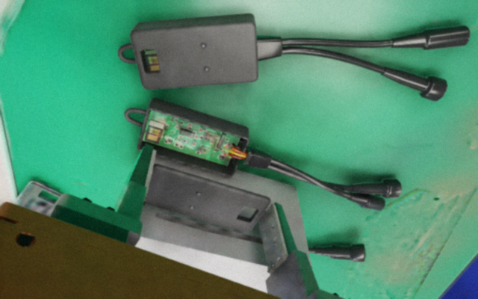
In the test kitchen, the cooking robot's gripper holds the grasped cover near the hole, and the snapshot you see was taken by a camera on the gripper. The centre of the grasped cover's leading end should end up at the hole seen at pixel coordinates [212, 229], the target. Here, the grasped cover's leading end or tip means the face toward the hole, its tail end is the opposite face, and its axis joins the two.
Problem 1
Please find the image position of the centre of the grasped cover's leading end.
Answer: (195,217)
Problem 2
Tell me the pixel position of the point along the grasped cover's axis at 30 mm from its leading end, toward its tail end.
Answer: (211,187)
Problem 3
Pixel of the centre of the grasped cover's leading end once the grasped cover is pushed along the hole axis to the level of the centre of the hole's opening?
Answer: (194,220)
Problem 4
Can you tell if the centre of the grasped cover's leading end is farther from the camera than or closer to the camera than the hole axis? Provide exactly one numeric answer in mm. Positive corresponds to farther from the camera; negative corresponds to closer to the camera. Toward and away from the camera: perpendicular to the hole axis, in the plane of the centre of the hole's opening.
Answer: 0.4
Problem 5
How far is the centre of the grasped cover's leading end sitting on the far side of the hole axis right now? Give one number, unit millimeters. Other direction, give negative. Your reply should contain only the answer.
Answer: 0.4
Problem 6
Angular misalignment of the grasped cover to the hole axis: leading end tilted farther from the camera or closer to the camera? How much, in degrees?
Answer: farther, 9°
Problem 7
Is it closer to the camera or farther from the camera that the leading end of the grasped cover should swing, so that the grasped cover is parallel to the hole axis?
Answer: closer
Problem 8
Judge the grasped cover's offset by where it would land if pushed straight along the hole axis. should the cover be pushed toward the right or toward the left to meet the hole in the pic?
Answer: toward the right
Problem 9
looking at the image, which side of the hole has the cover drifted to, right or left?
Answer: left
